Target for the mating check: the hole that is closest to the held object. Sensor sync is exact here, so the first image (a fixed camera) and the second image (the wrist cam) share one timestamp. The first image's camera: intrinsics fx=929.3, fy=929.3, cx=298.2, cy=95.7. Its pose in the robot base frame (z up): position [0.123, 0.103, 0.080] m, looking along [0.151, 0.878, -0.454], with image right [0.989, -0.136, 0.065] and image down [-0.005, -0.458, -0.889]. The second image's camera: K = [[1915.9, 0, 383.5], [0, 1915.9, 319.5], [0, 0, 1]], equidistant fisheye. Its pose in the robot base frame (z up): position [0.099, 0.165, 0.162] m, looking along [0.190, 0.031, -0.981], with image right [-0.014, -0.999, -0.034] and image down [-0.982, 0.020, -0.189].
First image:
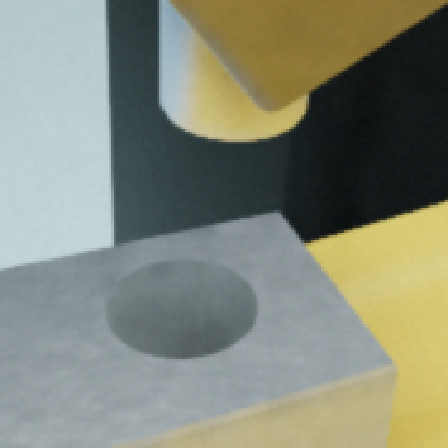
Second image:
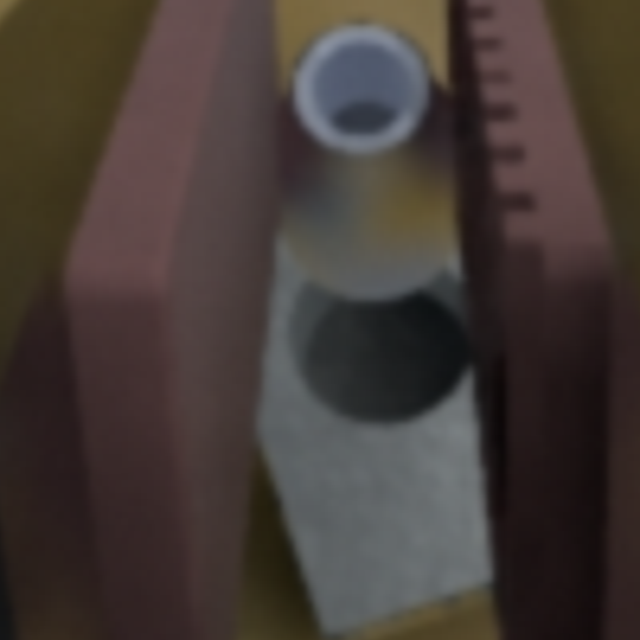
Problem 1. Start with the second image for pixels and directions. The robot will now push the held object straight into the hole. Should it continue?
Not yet. Move the held object 4 mm toward the bottom of the picture. Then guide it straight in.
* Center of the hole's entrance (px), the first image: (182, 305)
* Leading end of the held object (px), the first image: (233, 105)
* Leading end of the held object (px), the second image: (372, 211)
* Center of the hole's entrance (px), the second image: (382, 332)
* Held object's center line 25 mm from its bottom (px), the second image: (361, 88)
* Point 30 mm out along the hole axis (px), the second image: (364, 237)
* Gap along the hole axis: 20 mm
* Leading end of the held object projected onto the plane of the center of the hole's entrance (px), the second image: (383, 279)
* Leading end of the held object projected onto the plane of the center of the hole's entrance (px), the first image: (226, 305)
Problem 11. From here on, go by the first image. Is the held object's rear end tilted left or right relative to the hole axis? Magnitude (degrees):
0 degrees
